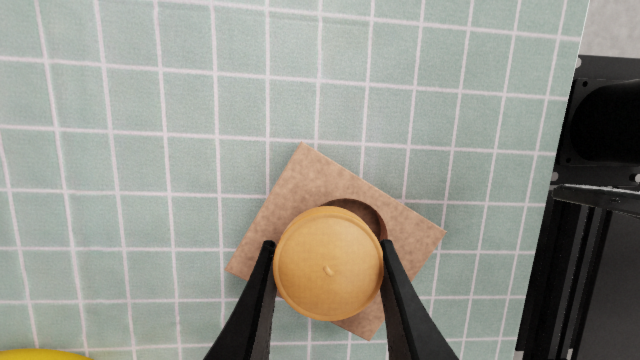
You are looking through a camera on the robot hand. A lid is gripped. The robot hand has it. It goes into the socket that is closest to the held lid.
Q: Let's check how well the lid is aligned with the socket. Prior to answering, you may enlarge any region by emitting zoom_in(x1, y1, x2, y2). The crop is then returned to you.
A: zoom_in(190, 120, 430, 360)
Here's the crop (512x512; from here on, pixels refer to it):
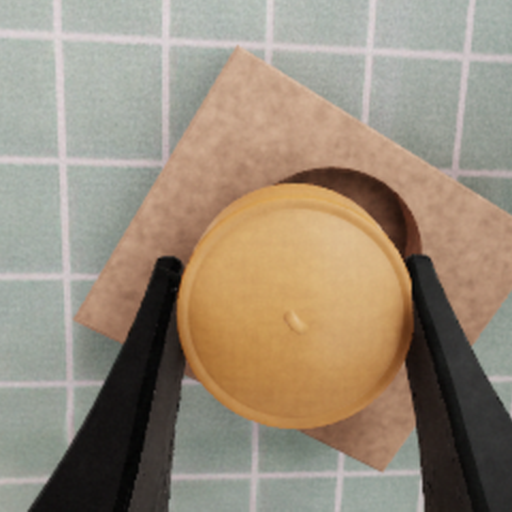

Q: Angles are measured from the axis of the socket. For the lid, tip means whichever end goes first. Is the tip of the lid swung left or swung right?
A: It's swung right.

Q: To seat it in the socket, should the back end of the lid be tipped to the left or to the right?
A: right

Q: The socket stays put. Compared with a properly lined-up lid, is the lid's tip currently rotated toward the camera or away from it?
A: The tip is rotated 6.6° away from the camera.

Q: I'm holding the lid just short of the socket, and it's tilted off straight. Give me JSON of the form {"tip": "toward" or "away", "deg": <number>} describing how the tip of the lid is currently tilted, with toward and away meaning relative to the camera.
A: {"tip": "away", "deg": 6.6}
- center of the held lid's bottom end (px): [293, 287]
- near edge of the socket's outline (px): [301, 171]
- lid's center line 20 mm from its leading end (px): [296, 319]
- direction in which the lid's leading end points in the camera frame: [0.00, -0.06, 1.00]
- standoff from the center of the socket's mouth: 14.6 mm
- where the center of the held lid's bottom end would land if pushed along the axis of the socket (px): [288, 264]
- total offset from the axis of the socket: 13.0 mm
